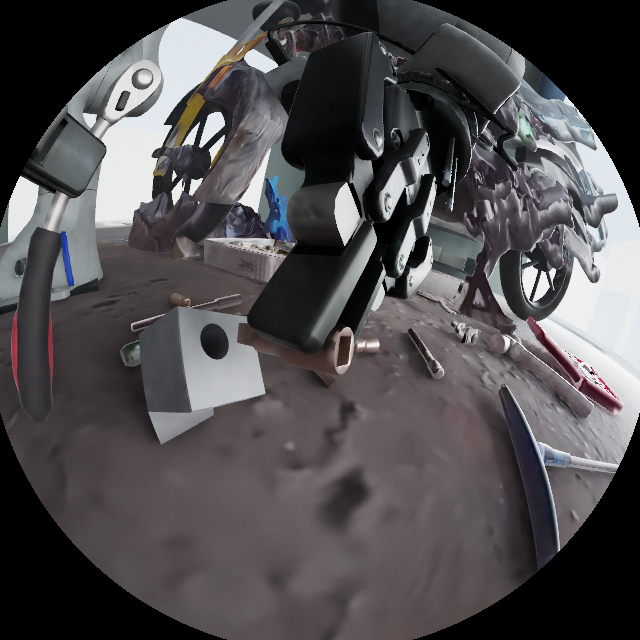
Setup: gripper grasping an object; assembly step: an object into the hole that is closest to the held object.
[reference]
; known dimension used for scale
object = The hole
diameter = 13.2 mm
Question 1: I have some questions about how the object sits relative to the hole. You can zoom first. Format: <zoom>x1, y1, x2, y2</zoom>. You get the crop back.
<zoom>190, 220, 400, 430</zoom>
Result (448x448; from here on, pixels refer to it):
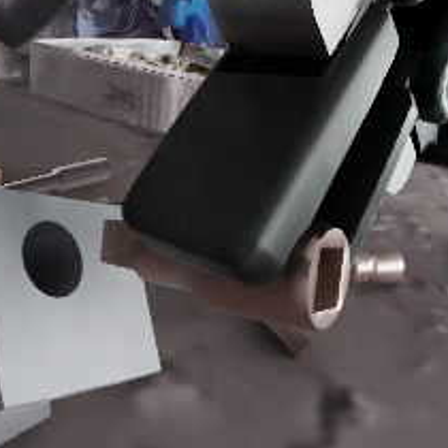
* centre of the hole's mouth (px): [53, 258]
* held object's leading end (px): [116, 241]
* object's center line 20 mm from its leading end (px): [225, 261]
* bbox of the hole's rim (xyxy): [22, 220, 82, 298]
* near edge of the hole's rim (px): [24, 269]
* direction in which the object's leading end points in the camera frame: [-0.86, -0.09, 0.50]
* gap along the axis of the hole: 14.9 mm
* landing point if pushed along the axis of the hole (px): [54, 263]
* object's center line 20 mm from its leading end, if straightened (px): [230, 200]
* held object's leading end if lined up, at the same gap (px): [115, 235]

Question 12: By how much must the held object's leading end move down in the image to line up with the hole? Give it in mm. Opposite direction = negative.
-0.8

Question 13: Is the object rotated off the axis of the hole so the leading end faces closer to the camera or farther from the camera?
farther

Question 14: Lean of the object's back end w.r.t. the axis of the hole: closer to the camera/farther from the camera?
closer

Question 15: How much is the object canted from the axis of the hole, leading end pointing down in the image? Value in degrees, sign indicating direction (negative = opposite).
-20

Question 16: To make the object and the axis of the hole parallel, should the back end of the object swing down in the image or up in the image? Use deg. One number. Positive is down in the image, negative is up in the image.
-20

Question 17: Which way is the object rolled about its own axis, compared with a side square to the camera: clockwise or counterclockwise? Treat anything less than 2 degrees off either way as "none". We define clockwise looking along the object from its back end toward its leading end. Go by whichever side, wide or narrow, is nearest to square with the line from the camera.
counterclockwise
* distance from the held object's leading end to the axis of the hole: 0.8 mm
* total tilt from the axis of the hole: 22 degrees
